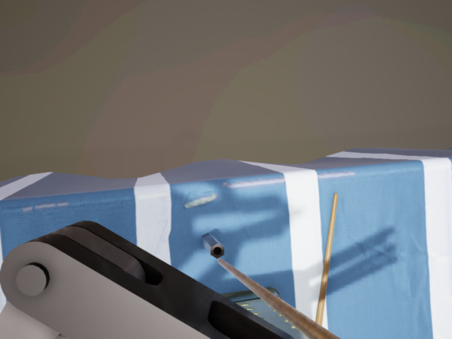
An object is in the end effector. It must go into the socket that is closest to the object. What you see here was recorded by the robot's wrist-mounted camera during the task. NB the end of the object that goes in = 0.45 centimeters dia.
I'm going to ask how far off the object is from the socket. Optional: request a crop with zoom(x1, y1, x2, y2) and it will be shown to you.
zoom(170, 230, 270, 330)
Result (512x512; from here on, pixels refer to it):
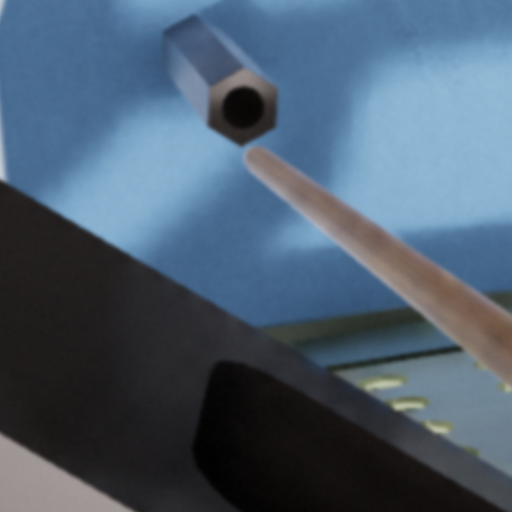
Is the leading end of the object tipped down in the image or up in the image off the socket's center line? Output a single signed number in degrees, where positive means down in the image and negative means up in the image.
0
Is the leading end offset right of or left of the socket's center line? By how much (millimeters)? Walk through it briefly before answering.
Leading end at [253, 156], socket at [243, 107]
Gap along the axis ≈ 13.1 mm
Pushed straight in, it lands at [238, 137]
Its miss has a component of 4.6 px left
Scale that way ≈ 6.73 px/mm
Offset = 4.6 / 6.73 = 0.7 mm
So: left, 0.7 mm
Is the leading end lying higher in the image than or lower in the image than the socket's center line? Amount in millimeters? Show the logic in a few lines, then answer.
Leading end at [253, 156], socket at [243, 107]
Gap along the axis ≈ 13.1 mm
Pushed straight in, it lands at [238, 137]
Its miss has a component of 30.2 px down in the image
Scale that way ≈ 6.8 px/mm
Offset = 30.2 / 6.8 = 4.4 mm
So: lower, 4.4 mm
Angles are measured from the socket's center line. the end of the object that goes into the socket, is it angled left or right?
left
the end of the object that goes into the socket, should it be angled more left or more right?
right
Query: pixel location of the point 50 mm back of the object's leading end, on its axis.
[363, 238]
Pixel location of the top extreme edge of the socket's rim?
[243, 86]
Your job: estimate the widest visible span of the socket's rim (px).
43 px
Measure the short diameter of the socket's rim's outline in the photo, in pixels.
42 px
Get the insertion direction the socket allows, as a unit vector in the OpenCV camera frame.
[-0.18, -0.01, 0.98]
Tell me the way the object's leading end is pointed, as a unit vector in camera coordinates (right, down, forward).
[-0.28, 0.00, 0.96]
